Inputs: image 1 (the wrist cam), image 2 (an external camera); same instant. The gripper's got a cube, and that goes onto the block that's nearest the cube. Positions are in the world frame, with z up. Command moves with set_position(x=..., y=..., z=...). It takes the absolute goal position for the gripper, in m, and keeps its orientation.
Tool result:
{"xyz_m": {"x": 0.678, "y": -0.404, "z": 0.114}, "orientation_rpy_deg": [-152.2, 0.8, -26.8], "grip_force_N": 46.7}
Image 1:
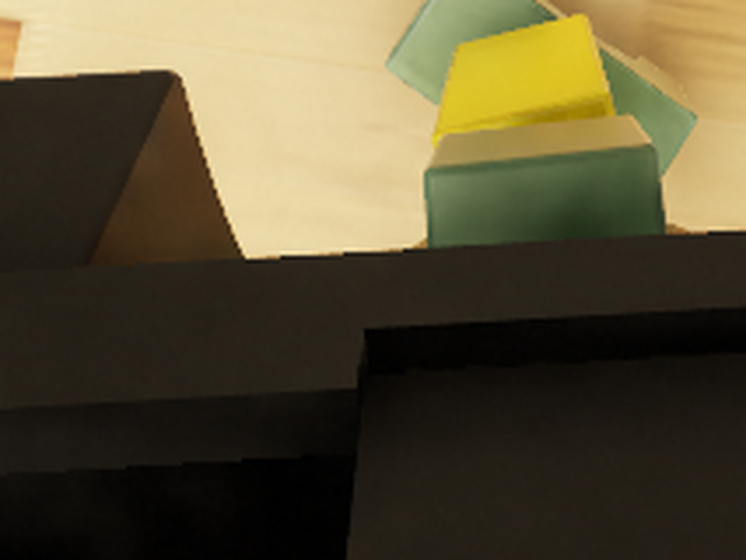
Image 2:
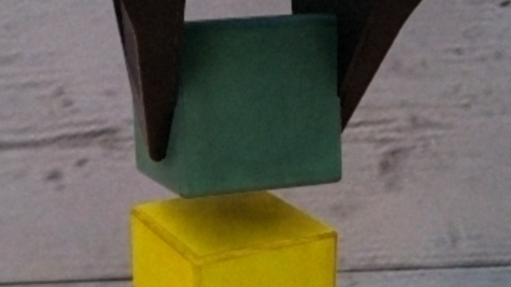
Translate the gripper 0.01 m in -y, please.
set_position(x=0.678, y=-0.414, z=0.114)
